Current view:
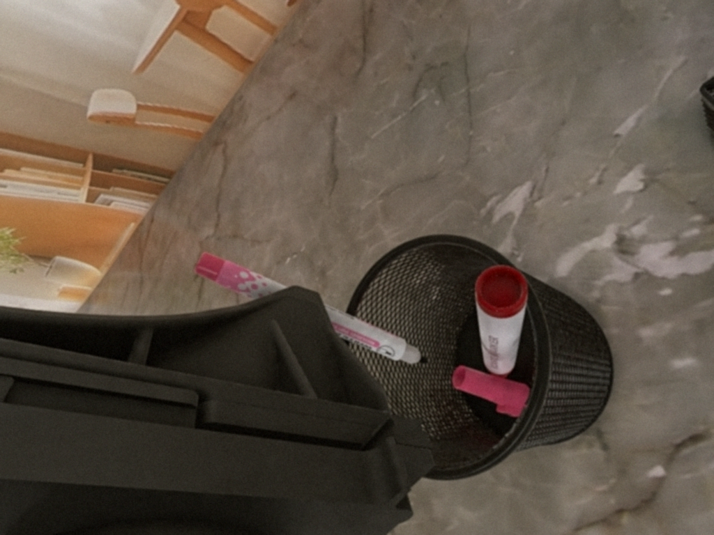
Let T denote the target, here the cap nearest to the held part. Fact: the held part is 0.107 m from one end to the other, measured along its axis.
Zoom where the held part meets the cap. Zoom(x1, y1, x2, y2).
zoom(350, 290, 470, 410)
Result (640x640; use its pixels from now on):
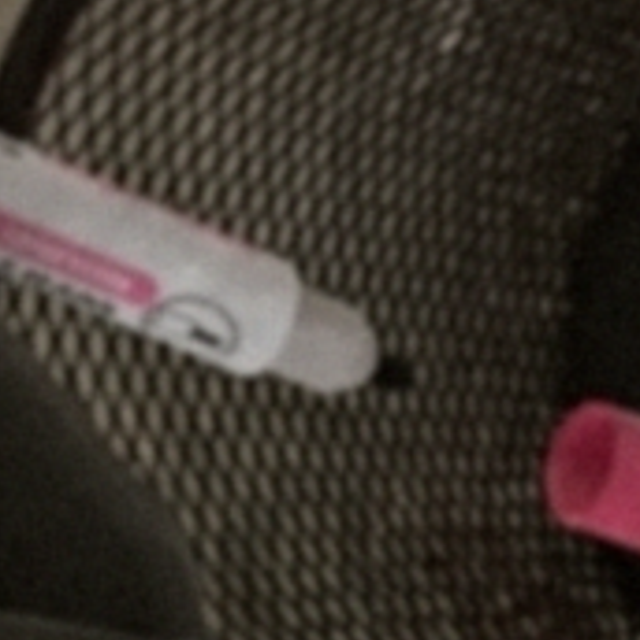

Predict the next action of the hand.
Tilt the held part's tail end 4° toward the bottom of the picture, pivoting on its leading end. Shift the held part 1.6 mm toward the bottom of the picture. Then guide it straight in.
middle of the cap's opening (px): (580,461)
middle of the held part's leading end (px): (416,384)
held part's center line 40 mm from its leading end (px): (5,205)
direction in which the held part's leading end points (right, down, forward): [0.86, 0.42, 0.28]
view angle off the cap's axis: 57°
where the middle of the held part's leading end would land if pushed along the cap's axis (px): (587,444)
